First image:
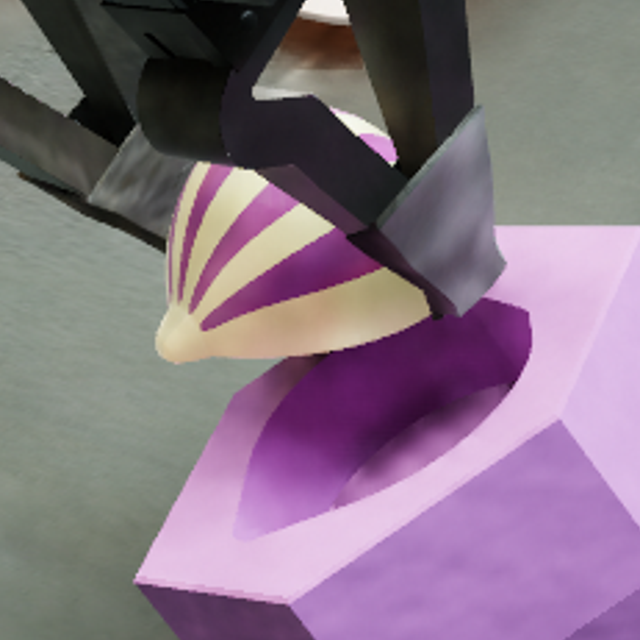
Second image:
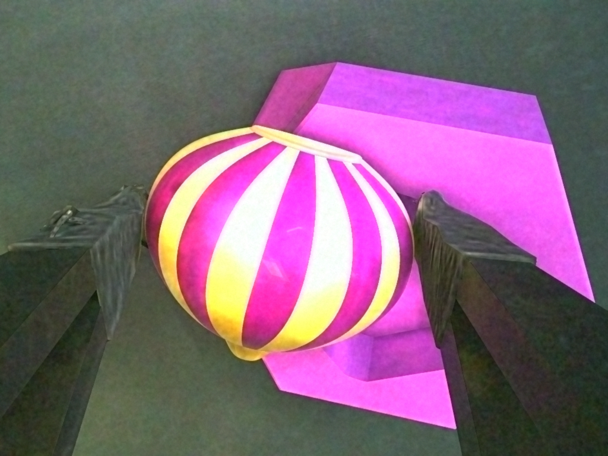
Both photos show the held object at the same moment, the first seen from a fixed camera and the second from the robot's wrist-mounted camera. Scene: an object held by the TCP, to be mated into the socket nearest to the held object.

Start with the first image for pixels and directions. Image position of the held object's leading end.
(320, 293)
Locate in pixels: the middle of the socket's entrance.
(384, 403)
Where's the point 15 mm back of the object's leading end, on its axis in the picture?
(295, 208)
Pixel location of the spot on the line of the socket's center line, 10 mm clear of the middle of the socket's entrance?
(347, 354)
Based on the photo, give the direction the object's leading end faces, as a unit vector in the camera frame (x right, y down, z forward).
[0.27, 0.86, 0.44]
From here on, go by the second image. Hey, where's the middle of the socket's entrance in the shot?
(394, 288)
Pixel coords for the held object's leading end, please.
(279, 235)
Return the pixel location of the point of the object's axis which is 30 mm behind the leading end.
(279, 285)
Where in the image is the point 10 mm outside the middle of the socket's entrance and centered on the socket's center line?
(391, 314)
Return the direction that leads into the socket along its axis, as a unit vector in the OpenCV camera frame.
[0.19, -0.50, 0.85]
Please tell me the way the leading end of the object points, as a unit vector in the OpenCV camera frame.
[-0.03, -0.27, 0.96]
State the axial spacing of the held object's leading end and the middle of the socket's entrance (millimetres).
9.3 mm
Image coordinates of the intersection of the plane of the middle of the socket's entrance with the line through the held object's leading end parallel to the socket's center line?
(288, 214)
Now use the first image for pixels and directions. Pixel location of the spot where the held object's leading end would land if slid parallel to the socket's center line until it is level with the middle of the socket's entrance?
(353, 337)
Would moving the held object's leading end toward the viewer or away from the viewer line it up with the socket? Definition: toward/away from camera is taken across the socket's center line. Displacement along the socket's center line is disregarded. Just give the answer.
toward
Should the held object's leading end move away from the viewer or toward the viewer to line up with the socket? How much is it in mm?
toward, 30.3 mm
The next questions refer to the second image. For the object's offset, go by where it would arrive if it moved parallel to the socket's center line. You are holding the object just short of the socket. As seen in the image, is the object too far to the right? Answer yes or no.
No
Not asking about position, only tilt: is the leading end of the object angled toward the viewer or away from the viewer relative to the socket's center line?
away
